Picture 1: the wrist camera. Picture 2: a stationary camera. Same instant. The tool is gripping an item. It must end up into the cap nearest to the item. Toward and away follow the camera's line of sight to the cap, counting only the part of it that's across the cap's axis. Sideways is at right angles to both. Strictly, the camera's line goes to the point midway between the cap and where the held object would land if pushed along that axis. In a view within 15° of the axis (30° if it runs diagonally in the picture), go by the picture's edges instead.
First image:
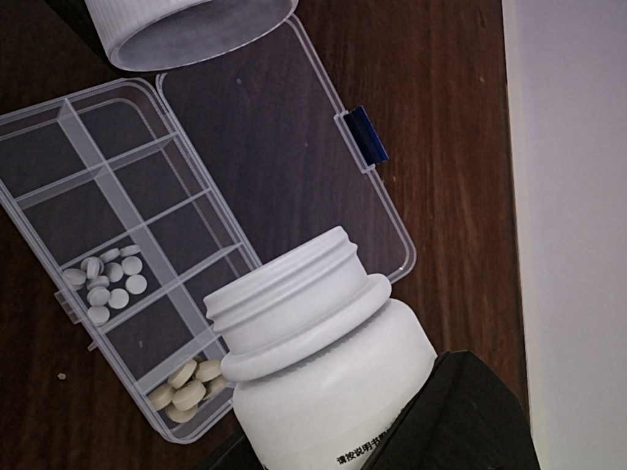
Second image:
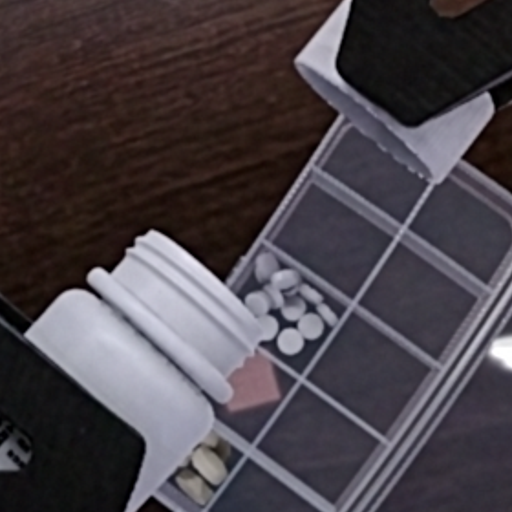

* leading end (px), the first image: (273, 260)
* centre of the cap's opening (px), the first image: (207, 35)
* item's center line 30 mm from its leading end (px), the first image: (360, 423)
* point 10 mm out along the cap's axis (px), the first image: (231, 99)
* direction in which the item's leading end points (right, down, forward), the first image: [-0.47, -0.88, 0.00]
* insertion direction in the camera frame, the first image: [-0.33, -0.92, -0.19]
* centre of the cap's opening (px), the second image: (366, 122)
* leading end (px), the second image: (208, 282)
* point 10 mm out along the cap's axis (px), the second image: (327, 171)
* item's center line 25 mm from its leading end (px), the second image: (103, 397)
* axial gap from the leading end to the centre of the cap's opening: 3.60 cm
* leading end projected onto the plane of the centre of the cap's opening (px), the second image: (350, 110)
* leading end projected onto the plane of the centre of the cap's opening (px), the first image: (188, 37)
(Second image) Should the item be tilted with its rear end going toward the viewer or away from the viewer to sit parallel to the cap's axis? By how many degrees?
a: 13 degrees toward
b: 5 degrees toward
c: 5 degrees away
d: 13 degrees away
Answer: d
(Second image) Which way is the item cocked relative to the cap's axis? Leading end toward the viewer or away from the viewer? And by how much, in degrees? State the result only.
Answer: away, 13 degrees
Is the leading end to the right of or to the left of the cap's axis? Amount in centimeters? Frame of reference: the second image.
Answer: left, 0.32 cm
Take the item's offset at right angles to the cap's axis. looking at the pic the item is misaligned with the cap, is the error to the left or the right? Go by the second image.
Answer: to the left
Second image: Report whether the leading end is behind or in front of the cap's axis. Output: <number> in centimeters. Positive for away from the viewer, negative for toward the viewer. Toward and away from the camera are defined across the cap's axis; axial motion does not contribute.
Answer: +0.05
